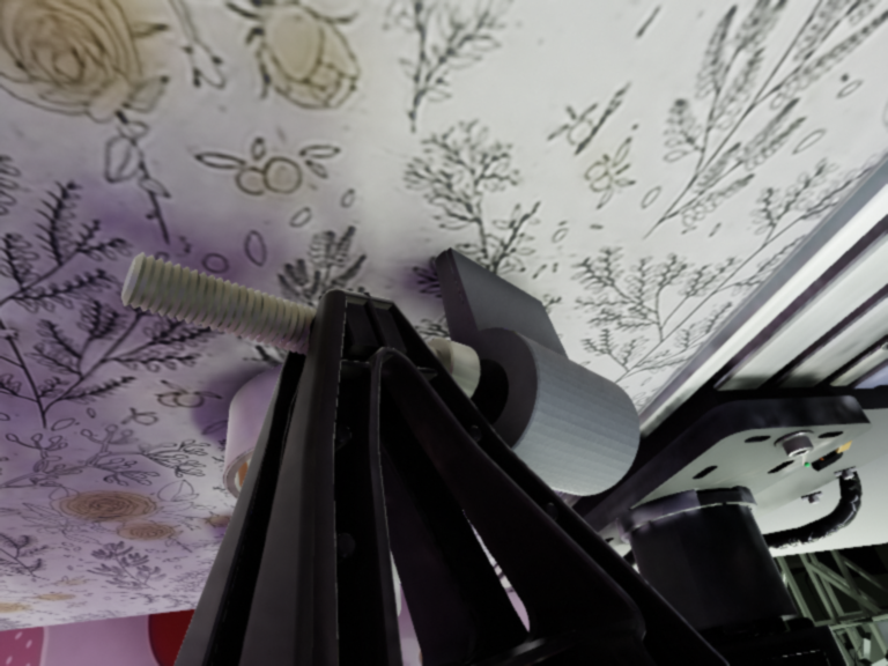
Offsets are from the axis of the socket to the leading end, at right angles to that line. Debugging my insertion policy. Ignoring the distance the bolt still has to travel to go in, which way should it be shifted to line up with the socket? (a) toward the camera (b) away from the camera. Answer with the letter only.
a

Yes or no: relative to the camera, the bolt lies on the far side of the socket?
Yes

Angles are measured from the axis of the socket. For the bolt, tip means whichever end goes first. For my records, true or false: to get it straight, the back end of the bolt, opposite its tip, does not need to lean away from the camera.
True

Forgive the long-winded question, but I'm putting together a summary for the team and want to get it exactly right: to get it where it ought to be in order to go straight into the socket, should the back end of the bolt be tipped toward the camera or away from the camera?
Toward

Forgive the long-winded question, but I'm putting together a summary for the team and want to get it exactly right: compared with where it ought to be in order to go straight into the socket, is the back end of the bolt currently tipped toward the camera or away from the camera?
Away

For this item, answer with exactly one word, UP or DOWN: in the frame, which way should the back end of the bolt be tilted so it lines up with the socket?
UP

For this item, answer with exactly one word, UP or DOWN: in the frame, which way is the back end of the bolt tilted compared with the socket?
DOWN

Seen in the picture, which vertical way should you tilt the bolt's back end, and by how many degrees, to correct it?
Up, 4°

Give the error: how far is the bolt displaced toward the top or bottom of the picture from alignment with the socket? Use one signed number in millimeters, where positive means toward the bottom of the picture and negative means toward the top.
-2.1 mm

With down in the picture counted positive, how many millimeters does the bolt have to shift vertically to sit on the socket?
2.1 mm
